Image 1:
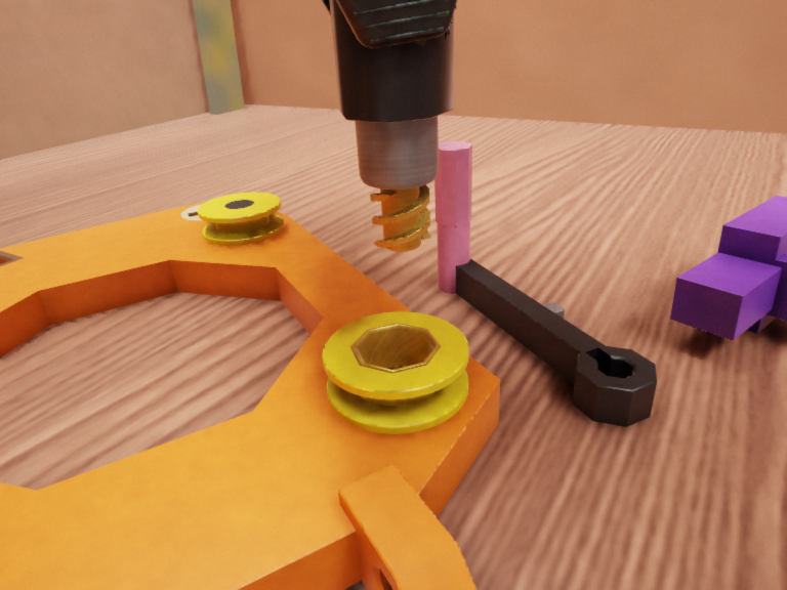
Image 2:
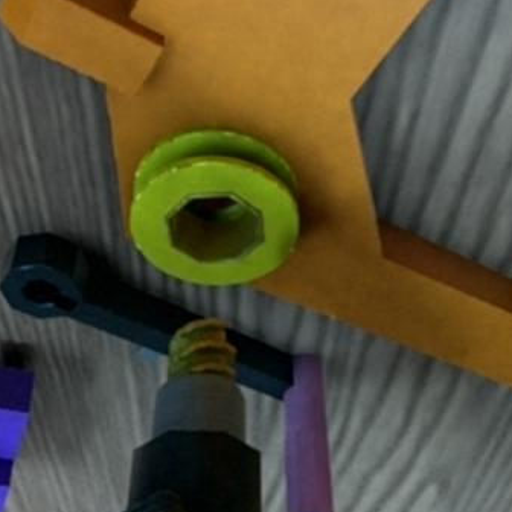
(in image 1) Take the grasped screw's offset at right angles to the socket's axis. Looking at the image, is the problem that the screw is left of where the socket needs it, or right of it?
It's right of it.
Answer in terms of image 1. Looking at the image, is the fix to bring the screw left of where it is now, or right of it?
The fix is to bring it left.
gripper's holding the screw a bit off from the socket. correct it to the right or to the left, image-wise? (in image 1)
to the left
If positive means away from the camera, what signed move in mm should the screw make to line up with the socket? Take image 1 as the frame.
-1.4 mm
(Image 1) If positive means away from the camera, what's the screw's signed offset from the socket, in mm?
+1.4 mm
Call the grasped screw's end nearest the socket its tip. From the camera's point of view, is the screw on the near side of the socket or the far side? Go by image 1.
The far side.
